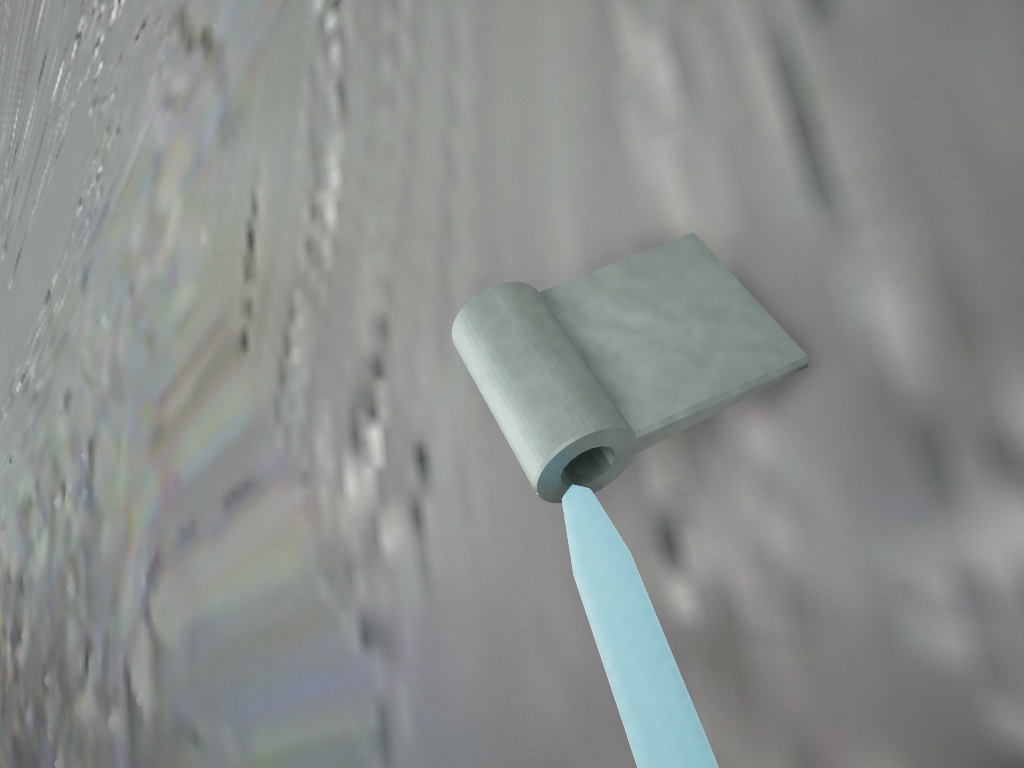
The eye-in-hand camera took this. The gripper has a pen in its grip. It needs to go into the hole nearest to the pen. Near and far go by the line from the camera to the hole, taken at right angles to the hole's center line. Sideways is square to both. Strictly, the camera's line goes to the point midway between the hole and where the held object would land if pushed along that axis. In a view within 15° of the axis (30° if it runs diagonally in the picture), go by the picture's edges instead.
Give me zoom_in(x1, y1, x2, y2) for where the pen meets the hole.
zoom_in(450, 390, 780, 720)
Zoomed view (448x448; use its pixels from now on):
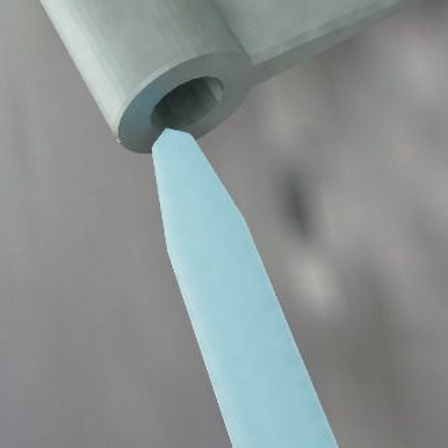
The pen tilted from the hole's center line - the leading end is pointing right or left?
right
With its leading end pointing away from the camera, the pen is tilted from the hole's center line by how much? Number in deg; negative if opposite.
4
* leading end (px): [166, 127]
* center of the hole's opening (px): [187, 104]
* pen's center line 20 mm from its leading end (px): [230, 301]
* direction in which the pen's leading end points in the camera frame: [-0.25, -0.73, 0.63]
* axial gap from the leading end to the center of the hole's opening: 1.1 mm
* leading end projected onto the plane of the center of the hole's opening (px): [161, 119]
